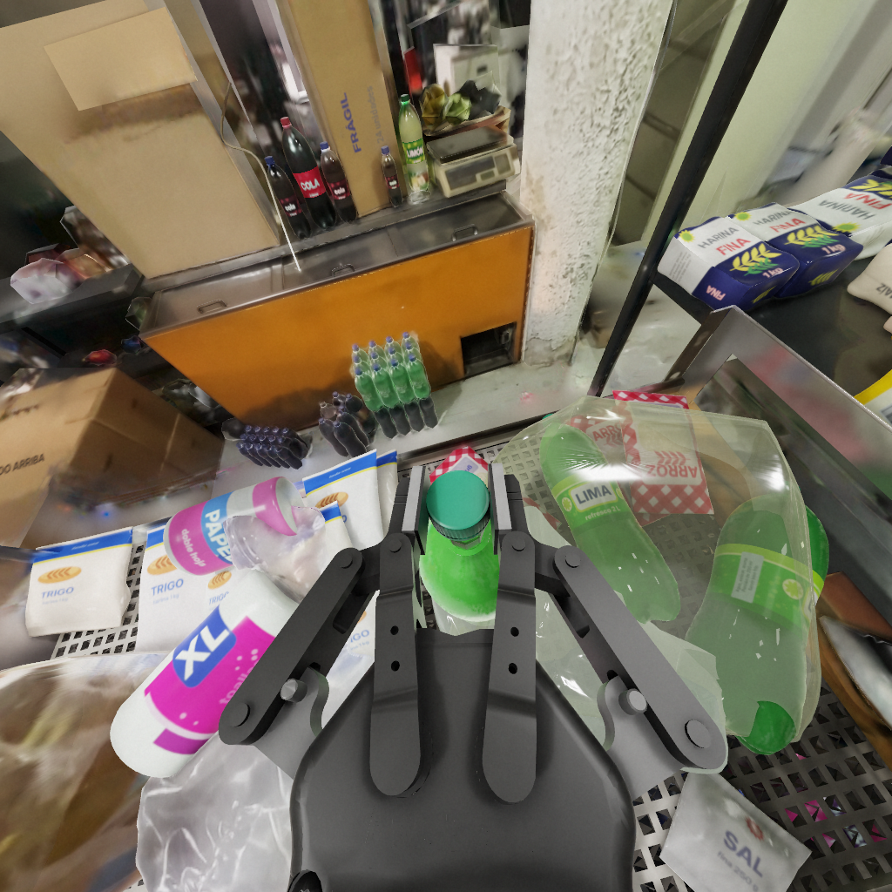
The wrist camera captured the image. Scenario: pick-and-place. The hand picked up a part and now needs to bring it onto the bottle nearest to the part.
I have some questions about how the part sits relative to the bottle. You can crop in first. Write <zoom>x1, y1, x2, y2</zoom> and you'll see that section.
<zoom>380, 470, 530, 620</zoom>
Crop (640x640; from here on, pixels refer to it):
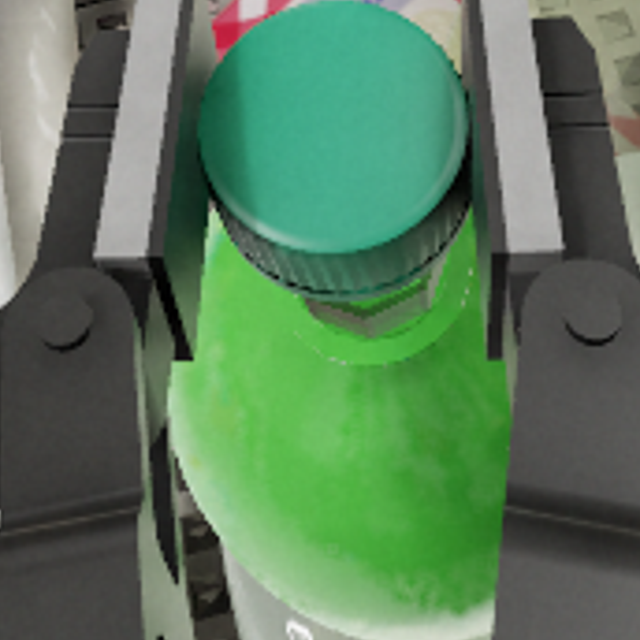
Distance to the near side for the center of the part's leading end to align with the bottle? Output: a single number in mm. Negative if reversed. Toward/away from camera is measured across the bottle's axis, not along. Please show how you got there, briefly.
Bottom at [343, 170], bottle at [361, 230]
Gap along the axis ≈ 45.8 mm
Pushed straight on, it lands at [373, 275]
Its miss has a component of 45.9 px to the near side
Scale that way ≈ 6.58 px/mm
Offset = 45.9 / 6.58 = 7.0 mm
Final answer: -7.0
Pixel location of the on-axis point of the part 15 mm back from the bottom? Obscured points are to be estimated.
[332, 121]
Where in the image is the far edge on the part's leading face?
[311, 55]
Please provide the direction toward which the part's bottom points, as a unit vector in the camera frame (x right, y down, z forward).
[0.12, 0.53, 0.84]
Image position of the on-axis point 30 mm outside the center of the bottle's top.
[341, 162]
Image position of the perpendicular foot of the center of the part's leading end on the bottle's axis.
[329, 117]
